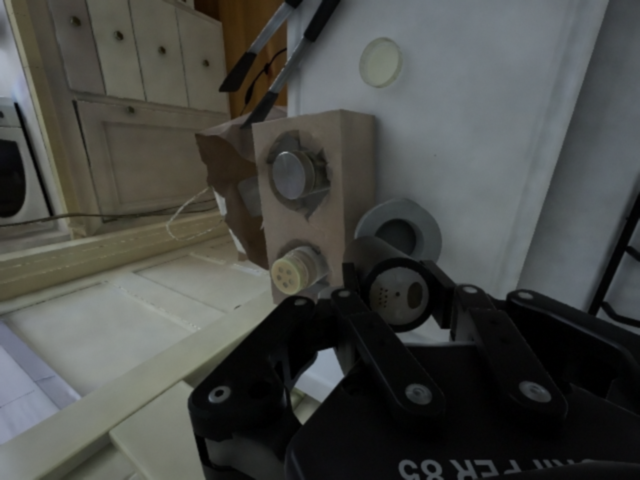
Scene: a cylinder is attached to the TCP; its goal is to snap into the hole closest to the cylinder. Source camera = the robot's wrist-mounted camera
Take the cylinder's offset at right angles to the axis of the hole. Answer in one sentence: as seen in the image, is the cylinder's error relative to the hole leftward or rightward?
Its error is leftward.

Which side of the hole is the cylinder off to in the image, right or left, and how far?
Left, 26.1 mm

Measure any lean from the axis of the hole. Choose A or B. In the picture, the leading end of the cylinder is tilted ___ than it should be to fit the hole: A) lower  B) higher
B

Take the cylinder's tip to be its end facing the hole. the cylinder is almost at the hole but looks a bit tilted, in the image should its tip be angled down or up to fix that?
its tip should be angled down.

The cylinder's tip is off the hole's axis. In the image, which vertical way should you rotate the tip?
Down

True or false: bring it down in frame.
False

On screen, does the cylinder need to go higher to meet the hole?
Yes

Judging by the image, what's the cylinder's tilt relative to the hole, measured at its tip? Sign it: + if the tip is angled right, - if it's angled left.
-4.5°
